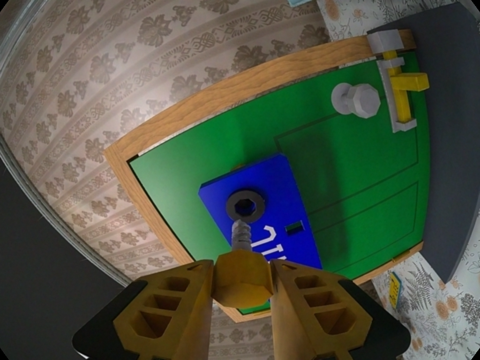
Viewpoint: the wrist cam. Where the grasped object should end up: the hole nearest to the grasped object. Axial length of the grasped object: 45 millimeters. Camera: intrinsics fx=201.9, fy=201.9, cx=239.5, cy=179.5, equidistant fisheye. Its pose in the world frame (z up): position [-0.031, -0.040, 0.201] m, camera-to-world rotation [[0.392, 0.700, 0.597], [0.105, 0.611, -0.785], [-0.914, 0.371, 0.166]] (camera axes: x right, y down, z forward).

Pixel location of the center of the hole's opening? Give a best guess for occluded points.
(245, 208)

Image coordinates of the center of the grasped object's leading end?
(241, 225)

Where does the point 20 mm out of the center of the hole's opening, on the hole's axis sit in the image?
(246, 228)

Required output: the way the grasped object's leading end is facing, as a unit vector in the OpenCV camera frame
[0.00, -0.50, 0.87]

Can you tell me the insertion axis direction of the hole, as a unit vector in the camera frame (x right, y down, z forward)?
[0.00, -0.40, 0.92]

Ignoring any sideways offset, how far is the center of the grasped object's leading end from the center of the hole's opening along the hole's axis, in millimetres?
12.9 mm

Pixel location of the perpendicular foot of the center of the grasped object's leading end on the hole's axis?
(246, 220)

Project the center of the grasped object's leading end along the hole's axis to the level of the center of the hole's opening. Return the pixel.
(241, 212)

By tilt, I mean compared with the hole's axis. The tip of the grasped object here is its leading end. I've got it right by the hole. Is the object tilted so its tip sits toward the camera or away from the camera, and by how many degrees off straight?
Tip toward the camera, 6°

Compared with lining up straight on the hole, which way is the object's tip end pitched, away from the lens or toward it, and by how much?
Toward the lens, 6°

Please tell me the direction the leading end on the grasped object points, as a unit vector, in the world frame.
[0.17, -0.98, -0.04]

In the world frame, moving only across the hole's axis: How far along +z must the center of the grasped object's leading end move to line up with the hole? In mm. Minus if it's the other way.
-3.7

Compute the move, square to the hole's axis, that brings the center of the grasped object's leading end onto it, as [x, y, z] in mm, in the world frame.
[-1.9, -0.5, -3.7]

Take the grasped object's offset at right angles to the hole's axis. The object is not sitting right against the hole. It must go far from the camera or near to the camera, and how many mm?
Near to the camera, by 3.2 mm.

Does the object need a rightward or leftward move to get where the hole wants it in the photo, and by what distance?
Rightward, 2.7 mm

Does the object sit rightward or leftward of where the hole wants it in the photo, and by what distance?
Leftward, 2.7 mm

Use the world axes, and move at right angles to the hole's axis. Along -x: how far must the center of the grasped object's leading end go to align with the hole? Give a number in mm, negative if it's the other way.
1.9
